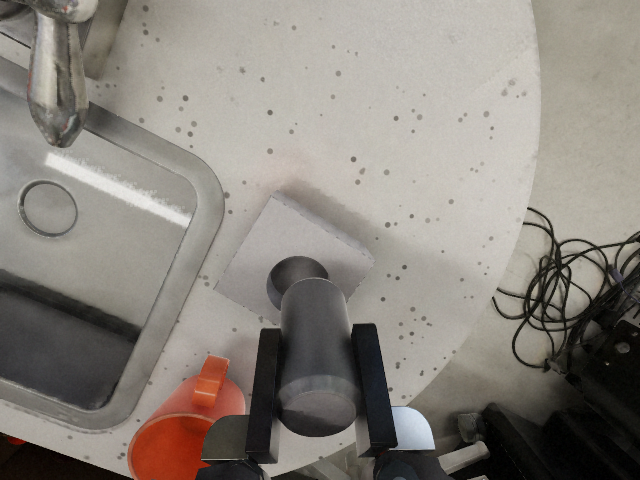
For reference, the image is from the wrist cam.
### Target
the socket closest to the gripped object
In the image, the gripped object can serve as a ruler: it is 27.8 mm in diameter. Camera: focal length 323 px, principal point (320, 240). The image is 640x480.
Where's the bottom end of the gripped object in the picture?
(313, 298)

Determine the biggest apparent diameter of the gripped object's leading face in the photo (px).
56 px

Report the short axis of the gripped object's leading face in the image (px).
44 px

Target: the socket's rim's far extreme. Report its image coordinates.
(298, 316)

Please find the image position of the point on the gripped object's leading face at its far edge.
(312, 319)

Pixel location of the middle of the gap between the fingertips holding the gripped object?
(316, 337)

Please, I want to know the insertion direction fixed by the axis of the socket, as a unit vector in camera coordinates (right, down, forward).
[-0.04, -0.23, 0.97]

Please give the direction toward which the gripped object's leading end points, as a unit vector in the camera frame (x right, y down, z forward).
[-0.05, -0.48, 0.88]

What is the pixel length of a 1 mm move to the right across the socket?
2.1

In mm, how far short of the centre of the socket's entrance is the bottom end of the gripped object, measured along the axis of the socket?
10.2 mm

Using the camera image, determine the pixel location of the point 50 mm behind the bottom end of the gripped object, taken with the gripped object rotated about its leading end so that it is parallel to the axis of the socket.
(316, 367)

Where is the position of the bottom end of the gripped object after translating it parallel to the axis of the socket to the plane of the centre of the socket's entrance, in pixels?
(312, 290)

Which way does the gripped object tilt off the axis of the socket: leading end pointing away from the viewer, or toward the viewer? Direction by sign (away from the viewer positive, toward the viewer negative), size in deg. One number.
-16

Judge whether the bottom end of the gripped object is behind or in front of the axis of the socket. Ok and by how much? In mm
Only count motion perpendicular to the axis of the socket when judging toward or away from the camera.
behind, 1.7 mm

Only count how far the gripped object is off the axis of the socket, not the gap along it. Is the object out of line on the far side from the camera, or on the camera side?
On the far side from the camera, 1.7 mm.
